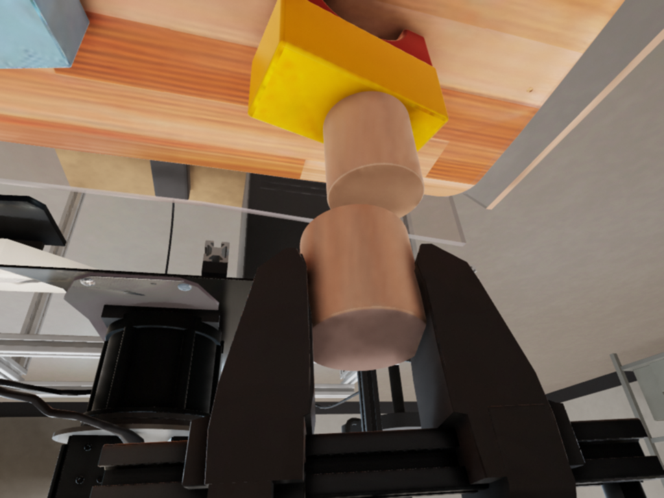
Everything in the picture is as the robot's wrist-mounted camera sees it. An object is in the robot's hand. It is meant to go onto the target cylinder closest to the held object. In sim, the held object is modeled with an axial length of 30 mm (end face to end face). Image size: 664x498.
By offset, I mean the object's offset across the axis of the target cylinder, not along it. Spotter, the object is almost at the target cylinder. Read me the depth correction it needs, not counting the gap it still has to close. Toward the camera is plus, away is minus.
-2.2 mm

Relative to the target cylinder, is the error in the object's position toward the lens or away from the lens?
Toward the lens

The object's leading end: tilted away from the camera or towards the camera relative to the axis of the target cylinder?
away

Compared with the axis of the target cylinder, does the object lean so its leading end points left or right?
left

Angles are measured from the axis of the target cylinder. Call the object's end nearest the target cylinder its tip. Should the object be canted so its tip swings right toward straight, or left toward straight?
Right

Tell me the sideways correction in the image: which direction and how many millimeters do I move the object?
Right, 7.6 mm

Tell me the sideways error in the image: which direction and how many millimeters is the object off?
Left, 7.6 mm

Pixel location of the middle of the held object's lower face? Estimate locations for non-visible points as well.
(353, 242)

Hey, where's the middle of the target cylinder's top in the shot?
(375, 197)

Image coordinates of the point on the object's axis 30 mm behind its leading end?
(366, 342)

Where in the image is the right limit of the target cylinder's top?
(425, 191)

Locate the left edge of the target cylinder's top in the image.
(327, 204)

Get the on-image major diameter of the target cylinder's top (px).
99 px

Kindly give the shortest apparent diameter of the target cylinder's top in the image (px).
60 px

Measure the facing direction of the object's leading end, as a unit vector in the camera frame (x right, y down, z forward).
[-0.06, -0.75, 0.66]

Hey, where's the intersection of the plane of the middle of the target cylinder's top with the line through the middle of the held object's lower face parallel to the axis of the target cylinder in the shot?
(349, 196)
